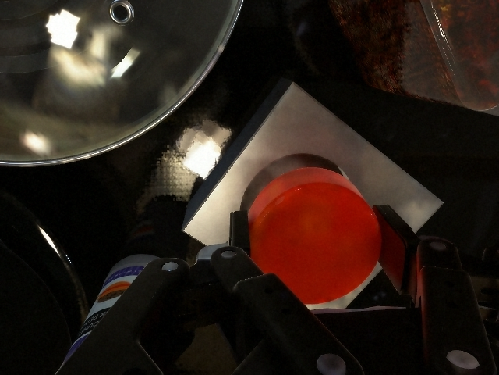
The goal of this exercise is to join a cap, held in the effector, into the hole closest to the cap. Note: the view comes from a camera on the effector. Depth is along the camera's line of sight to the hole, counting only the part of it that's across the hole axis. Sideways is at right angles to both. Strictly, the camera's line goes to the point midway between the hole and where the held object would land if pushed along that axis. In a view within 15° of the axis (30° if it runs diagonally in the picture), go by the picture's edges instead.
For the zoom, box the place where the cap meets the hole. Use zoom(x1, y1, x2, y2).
zoom(220, 100, 430, 310)
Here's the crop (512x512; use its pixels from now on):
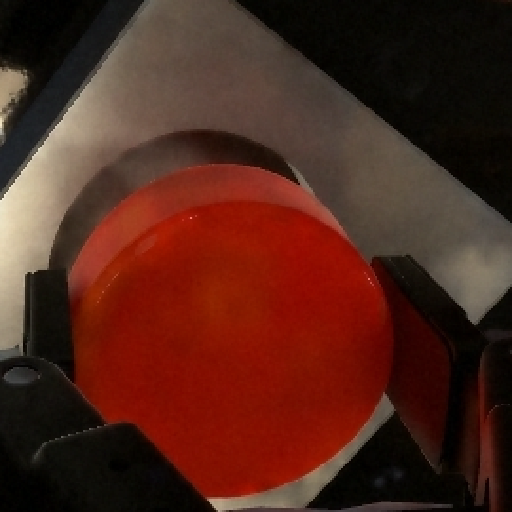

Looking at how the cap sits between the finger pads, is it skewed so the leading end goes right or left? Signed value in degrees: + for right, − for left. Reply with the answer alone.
0

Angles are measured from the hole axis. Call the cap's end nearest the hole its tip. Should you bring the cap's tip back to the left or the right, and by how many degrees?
The left, 2°

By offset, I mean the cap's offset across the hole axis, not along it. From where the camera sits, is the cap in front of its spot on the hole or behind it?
behind

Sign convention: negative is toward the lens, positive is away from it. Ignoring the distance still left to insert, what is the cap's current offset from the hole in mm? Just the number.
3

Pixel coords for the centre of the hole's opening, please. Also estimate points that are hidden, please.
(189, 269)

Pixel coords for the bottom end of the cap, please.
(209, 306)

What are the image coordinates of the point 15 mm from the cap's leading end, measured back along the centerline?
(223, 342)

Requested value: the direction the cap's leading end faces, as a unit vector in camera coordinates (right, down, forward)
[-0.03, -0.32, 0.95]

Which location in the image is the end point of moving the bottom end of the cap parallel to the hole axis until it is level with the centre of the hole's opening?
(196, 280)

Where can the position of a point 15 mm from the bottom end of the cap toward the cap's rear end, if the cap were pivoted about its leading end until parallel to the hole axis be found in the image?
(226, 342)
